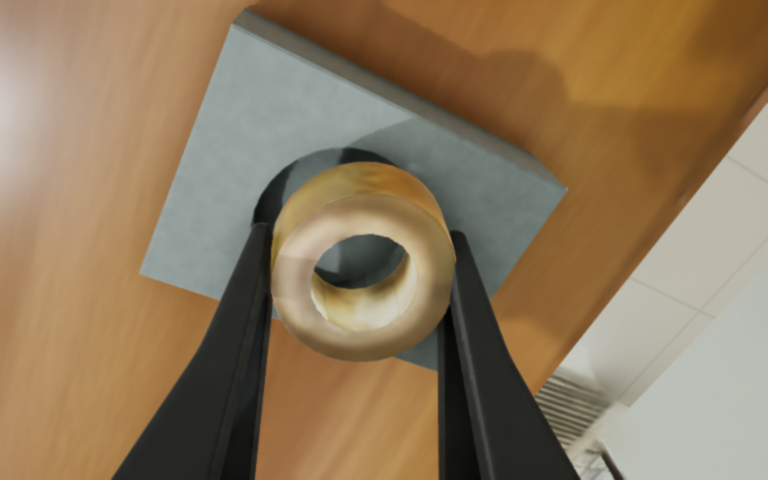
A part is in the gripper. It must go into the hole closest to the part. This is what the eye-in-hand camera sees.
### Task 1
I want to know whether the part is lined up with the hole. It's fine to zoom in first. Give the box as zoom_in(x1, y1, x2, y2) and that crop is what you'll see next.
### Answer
zoom_in(70, 30, 480, 440)
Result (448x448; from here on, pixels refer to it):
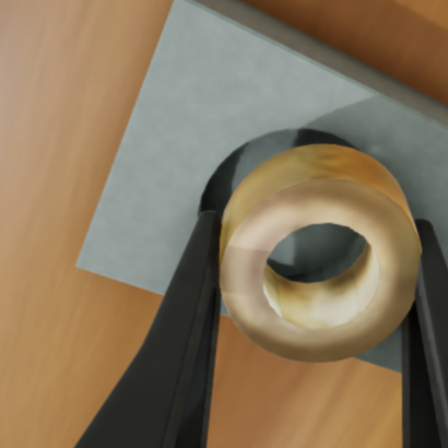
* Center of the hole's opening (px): (290, 219)
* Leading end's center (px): (313, 236)
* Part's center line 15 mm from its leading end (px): (313, 272)
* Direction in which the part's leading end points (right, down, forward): [-0.04, -0.49, 0.87]
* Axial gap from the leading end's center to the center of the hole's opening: 13.9 mm
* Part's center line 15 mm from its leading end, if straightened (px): (318, 271)
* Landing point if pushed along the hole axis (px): (309, 209)
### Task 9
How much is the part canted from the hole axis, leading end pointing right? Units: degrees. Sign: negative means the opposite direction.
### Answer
4
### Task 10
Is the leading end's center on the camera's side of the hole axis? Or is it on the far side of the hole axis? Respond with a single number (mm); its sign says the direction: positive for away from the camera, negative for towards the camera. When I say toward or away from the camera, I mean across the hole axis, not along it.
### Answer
-2.3
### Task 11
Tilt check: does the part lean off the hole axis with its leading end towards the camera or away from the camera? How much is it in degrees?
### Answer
0°
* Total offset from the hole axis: 5.6 mm
